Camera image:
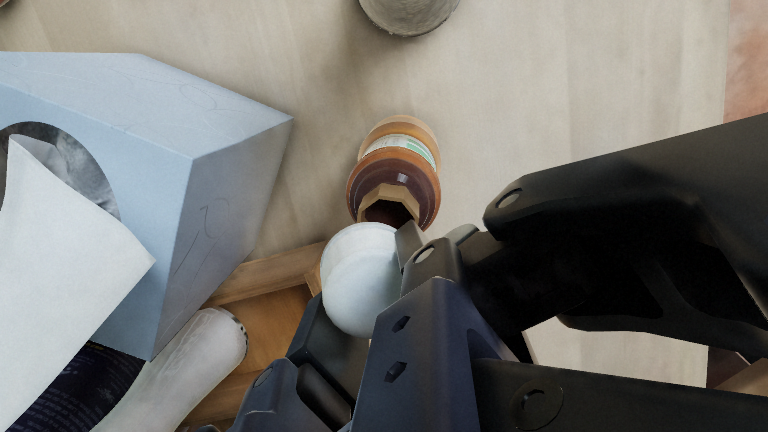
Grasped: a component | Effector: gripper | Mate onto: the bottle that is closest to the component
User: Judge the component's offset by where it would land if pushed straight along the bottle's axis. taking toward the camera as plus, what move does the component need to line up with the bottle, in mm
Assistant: +3 mm
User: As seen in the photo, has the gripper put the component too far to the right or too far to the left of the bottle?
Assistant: It has put it too far to the left.
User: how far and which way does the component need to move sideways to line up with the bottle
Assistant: 3 mm right
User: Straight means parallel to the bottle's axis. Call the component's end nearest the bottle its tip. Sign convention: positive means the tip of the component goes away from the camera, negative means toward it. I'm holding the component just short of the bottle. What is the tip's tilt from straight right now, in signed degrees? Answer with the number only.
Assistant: 4
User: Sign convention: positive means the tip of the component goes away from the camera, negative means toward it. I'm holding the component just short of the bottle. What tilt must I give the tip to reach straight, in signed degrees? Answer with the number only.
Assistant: -4
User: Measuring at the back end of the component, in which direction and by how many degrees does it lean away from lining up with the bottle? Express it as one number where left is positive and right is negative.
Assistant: -11°
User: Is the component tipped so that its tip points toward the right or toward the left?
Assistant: Its tip points toward the left.
